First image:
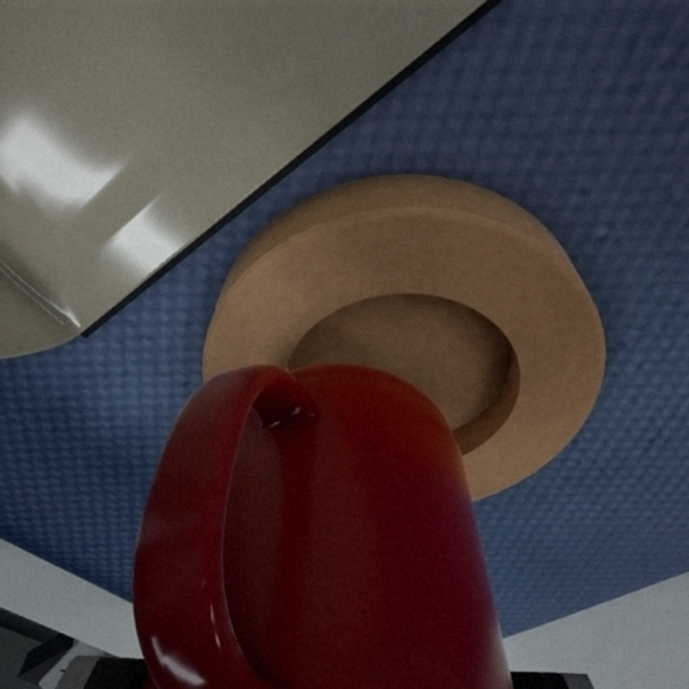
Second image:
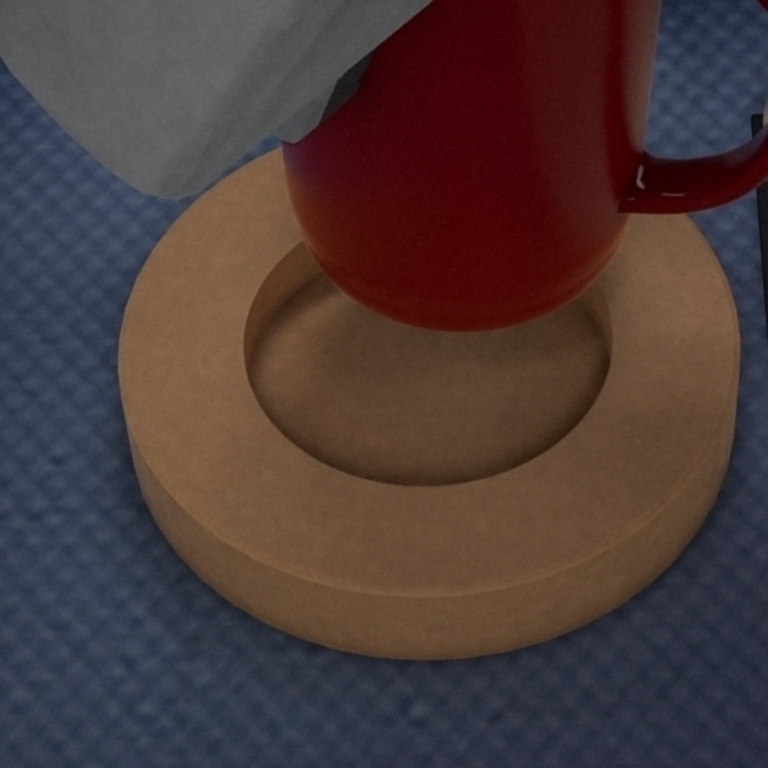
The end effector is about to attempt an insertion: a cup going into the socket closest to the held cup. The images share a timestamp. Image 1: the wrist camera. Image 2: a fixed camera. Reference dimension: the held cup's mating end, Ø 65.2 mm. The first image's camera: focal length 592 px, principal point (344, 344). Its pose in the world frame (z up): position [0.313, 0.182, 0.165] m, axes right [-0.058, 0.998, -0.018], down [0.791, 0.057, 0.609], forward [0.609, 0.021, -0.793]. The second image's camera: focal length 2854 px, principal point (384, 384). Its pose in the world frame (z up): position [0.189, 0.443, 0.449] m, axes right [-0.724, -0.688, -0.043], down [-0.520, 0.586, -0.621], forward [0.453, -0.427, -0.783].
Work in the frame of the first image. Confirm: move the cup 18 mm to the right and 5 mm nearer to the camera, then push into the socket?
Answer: Yes. It's already straight, so go ahead.
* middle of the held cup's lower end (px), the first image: (340, 447)
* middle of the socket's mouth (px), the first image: (400, 392)
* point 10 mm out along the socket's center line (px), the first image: (402, 416)
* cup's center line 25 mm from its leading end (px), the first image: (337, 521)
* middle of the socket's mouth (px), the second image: (427, 337)
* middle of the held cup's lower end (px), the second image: (462, 208)
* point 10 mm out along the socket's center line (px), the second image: (426, 303)
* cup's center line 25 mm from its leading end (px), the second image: (462, 116)
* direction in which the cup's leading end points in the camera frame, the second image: [0.02, 0.61, 0.79]
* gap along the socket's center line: 17 mm
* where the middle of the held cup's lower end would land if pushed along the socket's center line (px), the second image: (464, 268)
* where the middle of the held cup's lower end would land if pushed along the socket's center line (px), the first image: (341, 405)
